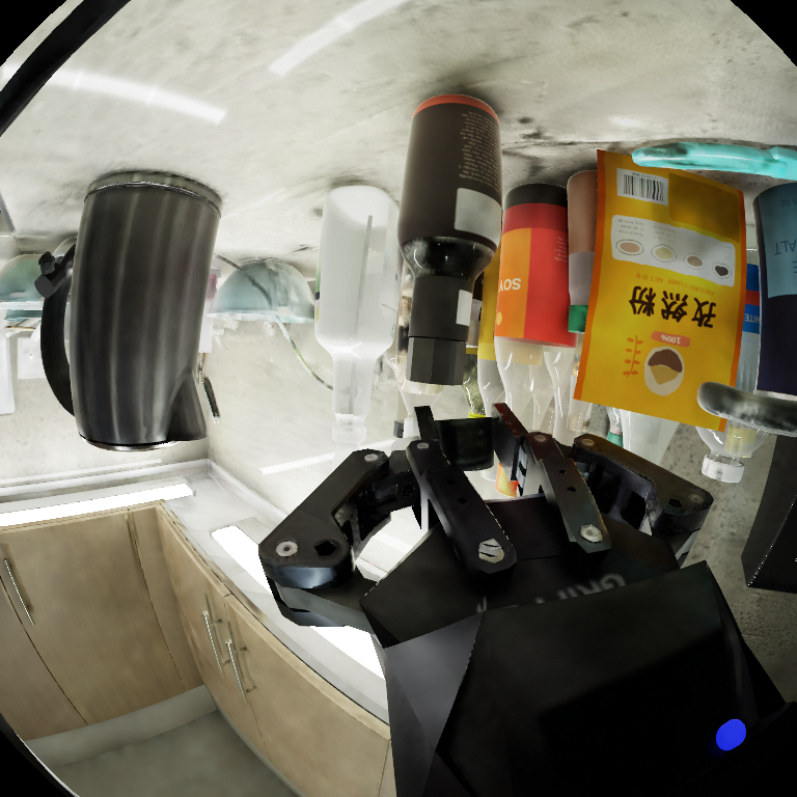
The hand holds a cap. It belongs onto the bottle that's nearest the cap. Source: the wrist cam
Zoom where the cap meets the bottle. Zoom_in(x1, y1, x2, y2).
zoom_in(370, 330, 560, 520)
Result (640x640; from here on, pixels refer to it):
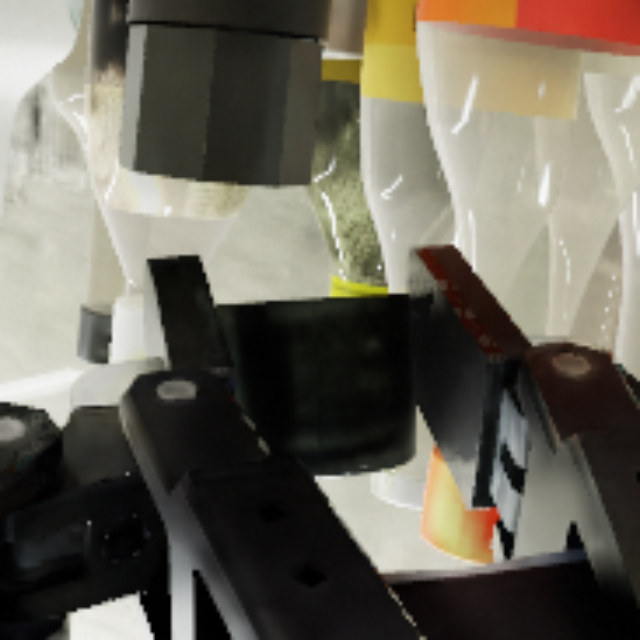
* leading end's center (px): [297, 300]
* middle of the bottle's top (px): [213, 174]
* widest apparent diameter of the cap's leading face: 227 px
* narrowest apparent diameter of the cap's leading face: 3 px
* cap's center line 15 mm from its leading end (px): [303, 403]
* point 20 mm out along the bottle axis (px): [200, 308]
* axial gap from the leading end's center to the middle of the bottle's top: 1.66 cm
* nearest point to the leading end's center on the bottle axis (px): [202, 285]
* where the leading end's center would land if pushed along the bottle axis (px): [310, 186]
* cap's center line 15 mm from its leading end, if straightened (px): [285, 399]

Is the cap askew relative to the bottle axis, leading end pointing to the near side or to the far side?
far side

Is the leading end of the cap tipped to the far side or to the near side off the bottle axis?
far side

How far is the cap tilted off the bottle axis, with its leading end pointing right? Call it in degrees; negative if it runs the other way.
-10

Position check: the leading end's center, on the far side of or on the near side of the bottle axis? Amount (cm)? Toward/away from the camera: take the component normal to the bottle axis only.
Can't tell exactly from this view: somewhere between 2.20 cm to the near side and 0.20 cm to the far side. I'd look again from closer, or from another side.

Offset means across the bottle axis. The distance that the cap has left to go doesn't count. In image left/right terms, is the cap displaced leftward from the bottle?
No

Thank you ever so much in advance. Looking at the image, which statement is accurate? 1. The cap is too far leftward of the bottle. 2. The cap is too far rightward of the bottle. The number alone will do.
2
